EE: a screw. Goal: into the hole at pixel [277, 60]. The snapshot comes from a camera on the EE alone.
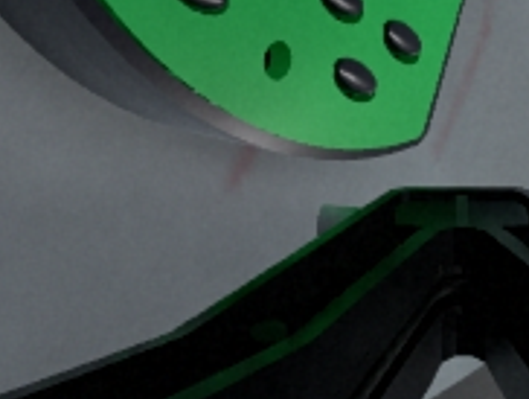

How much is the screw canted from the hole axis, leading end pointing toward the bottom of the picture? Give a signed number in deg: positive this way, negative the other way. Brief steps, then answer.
Leading end at x=322, y=223
10 mm back along its center line: x=421, y=231
If it were straight, that would be at x=404, y=245
The difference has a component of 13.7 px toward the top of the picture
At about 10.53 px/mm, that's 13.7 / 10.53 = 1.3 mm
Its tail end leans asin(1.3 / 10) = 7° that way, so its leading end points toward the bottom of the picture
So: 7
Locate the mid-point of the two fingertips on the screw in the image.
x=472, y=233
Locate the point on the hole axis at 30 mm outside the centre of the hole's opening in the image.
x=526, y=93
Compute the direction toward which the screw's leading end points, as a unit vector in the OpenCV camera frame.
[-0.99, -0.05, 0.13]
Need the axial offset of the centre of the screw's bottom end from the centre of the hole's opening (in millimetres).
10.7 mm
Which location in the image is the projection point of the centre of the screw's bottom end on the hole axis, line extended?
x=354, y=70
